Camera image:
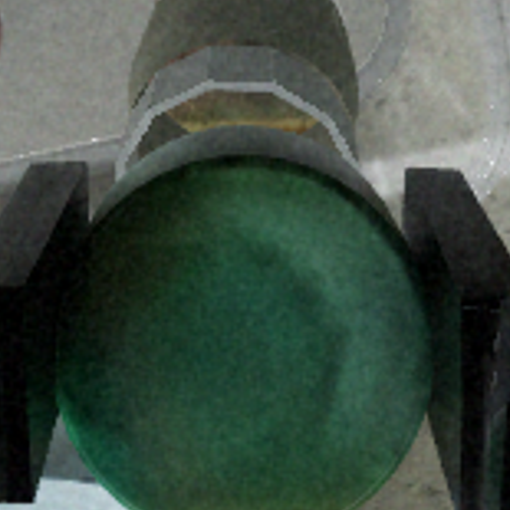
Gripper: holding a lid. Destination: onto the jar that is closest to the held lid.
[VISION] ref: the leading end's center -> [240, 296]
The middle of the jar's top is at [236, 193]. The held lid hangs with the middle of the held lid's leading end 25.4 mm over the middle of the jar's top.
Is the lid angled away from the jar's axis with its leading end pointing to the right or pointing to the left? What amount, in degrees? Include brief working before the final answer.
Leading end at [240, 296]
10 mm back along its center line: [240, 329]
If it were straight, that would be at [238, 351]
The difference has a component of 0.4 px to the right
At about 8.92 px/mm, that's 0.4 / 8.92 = 0.0 mm
Its back end leans asin(0.0 / 10) = 0° that way
So: 0°

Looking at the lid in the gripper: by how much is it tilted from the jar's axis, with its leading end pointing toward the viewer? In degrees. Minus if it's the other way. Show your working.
Leading end at [240, 296]
10 mm back along its center line: [240, 329]
If it were straight, that would be at [238, 351]
The difference has a component of 20.3 px toward the viewer
At about 7.61 px/mm, that's 20.3 / 7.61 = 2.7 mm
Its back end leans asin(2.7 / 10) = 16° that way, so its leading end points away from the viewer
So: -16
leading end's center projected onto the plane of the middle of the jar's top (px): [244, 187]
